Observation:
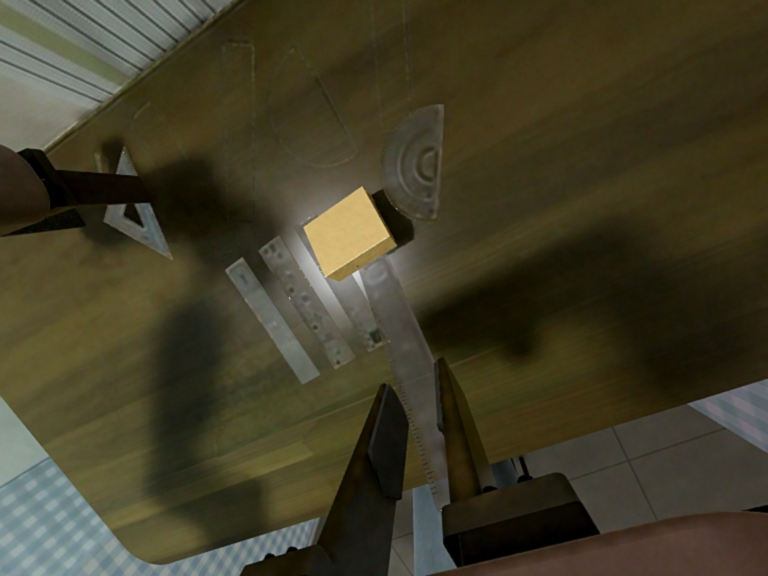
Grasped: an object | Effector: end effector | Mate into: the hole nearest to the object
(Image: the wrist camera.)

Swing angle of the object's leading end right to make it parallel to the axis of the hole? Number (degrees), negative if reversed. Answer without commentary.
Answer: -4
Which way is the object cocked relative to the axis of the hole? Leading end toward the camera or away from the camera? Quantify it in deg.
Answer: away, 19 deg
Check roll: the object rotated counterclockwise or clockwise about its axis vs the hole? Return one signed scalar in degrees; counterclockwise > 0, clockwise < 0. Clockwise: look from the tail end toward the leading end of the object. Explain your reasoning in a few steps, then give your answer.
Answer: Across its leading end, its midline runs from (359, 269) to (386, 253)
Matched to the hole, that would run from (359, 269) to (385, 253)
So it's rolled about 1° clockwise
=> -1
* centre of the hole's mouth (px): (372, 257)
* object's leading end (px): (372, 261)
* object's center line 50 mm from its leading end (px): (391, 310)
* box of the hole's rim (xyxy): [356, 246, 388, 267]
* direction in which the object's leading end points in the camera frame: [-0.29, -0.75, 0.59]
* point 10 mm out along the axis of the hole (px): (377, 267)
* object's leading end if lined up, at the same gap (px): (374, 260)
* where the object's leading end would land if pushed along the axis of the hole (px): (370, 258)
